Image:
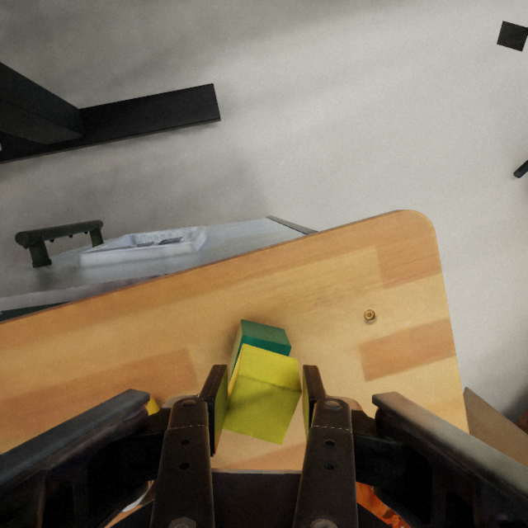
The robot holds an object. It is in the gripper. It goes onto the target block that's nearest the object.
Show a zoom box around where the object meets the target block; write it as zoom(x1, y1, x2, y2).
zoom(190, 290, 320, 420)
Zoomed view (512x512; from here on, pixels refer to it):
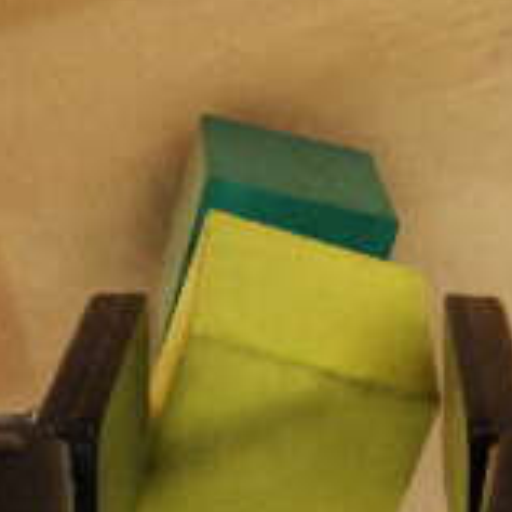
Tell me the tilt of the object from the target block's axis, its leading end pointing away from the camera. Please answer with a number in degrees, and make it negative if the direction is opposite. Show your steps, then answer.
Leading end at (283, 334)
20 mm back along its center line: (279, 427)
If it were straight, that would be at (297, 416)
The difference has a component of 8.6 px away from the camera
At about 7.8 px/mm, that's 8.6 / 7.8 = 1.1 mm
Its tail end leans asin(1.1 / 20) = 3° that way, so its leading end points towards the camera
Answer: -3
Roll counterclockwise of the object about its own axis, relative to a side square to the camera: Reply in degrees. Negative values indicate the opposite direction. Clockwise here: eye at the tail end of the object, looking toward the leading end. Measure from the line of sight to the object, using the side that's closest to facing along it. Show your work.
Across its leading end, its midline runs from (177, 303) to (388, 365)
Square to the camera, that would run from (172, 329) to (394, 339)
So it's rolled about 15° clockwise
Answer: -15
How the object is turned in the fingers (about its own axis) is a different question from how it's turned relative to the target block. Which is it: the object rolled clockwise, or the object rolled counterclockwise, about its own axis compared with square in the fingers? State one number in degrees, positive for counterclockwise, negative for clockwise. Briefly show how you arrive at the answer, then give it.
Across its leading end, its midline runs from (177, 303) to (388, 365)
Square in the fingers, that would run from (172, 333) to (394, 335)
So it's rolled about 18° clockwise
Answer: -18
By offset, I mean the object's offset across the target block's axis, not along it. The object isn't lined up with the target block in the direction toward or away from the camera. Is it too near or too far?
Too near
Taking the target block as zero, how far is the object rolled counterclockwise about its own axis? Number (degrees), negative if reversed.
-2
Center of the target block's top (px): (278, 294)
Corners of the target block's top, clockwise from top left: (206, 176), (403, 222), (347, 407), (154, 366)
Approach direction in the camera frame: [-0.09, -0.17, 0.98]
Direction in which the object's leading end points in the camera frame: [0.02, -0.24, 0.97]
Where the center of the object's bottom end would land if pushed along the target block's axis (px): (273, 273)
